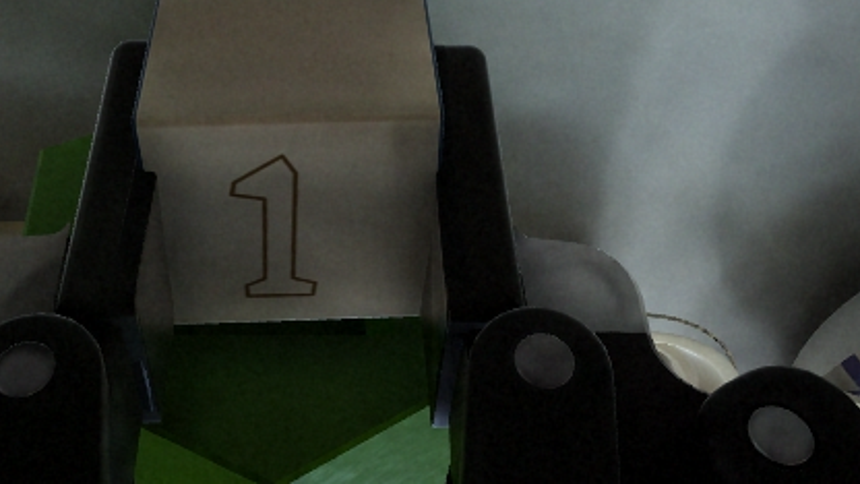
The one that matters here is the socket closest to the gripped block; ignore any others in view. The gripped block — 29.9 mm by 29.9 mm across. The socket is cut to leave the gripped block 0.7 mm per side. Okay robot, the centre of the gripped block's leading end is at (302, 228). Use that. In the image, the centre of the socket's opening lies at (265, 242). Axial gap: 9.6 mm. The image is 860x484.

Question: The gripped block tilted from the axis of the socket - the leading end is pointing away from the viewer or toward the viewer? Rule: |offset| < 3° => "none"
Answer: none
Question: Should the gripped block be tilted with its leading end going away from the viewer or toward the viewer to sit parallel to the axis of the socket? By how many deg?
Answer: 1° toward
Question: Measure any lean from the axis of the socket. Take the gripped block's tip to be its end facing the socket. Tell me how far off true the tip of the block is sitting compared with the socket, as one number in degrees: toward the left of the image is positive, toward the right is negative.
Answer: -7°
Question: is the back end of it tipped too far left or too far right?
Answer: left
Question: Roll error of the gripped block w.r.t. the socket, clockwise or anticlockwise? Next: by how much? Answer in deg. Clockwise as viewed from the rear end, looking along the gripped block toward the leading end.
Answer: 3° clockwise
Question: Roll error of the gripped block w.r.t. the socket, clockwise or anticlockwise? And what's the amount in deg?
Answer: 3° clockwise
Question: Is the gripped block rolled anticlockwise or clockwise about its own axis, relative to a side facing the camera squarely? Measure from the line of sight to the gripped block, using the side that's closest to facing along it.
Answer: Clockwise
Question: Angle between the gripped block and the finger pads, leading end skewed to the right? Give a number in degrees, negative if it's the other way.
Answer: 2
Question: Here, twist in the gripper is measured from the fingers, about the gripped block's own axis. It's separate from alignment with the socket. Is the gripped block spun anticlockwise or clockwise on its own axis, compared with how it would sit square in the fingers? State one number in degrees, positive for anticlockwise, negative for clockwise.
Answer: 0
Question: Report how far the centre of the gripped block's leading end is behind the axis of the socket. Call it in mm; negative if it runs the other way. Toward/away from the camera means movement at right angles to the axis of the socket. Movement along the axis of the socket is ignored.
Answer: -6
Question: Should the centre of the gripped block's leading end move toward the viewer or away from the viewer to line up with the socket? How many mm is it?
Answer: 6 mm away
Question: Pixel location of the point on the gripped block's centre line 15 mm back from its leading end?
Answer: (296, 135)
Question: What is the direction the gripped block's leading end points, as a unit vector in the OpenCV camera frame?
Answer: [0.00, 0.78, 0.63]
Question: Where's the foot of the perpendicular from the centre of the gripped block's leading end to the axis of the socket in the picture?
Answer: (270, 189)
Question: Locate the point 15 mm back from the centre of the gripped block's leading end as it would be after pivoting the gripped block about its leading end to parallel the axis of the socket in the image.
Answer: (312, 135)
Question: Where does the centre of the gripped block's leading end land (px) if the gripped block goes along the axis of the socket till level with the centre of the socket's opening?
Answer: (295, 281)
